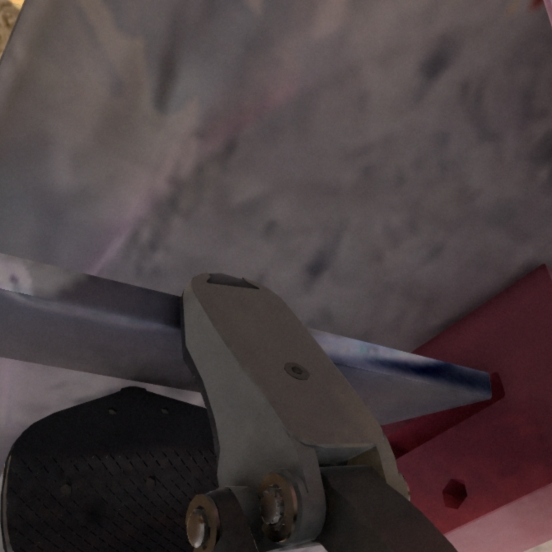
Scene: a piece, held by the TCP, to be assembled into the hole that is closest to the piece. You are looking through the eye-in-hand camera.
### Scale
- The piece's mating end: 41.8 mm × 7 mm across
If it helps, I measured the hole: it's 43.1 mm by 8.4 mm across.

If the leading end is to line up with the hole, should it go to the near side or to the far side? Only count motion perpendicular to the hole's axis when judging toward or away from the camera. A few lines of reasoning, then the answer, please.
Leading end at [434, 401], hole at [439, 419]
Gap along the axis ≈ 6.1 mm
Pushed straight in, it lands at [449, 409]
Its miss has a component of 4.2 px to the near side
Scale that way ≈ 2.63 px/mm
Offset = 4.2 / 2.63 = 1.6 mm
So: Far side
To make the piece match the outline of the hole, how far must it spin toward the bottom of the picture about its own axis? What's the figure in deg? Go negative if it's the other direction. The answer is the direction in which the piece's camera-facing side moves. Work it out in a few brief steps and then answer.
Across its leading end, its midline runs from [433, 388] to [435, 414]
Matched to the hole, that would run from [430, 390] to [438, 412]
So it's rolled about 19° toward the bottom of the picture
So: -19
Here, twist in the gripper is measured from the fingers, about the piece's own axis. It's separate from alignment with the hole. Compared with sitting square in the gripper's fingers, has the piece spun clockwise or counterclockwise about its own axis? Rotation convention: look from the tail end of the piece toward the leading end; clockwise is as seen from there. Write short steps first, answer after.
Across its leading end, its midline runs from [433, 388] to [435, 414]
Square in the fingers, that would run from [430, 390] to [438, 413]
So it's rolled about 18° clockwise
So: Clockwise
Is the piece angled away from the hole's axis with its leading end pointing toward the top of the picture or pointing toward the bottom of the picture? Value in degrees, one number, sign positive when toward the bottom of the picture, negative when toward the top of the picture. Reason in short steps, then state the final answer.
Leading end at [434, 401]
50 mm back along its center line: [275, 367]
If it were straight, that would be at [293, 322]
The difference has a component of 47.7 px toward the bottom of the picture
At about 4.28 px/mm, that's 47.7 / 4.28 = 11.1 mm
Its tail end leans asin(11.1 / 50) = 13° that way, so its leading end points toward the top of the picture
So: -13
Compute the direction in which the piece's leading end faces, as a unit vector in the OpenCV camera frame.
[0.84, 0.27, 0.47]
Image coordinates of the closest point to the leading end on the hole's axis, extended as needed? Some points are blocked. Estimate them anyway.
[424, 411]
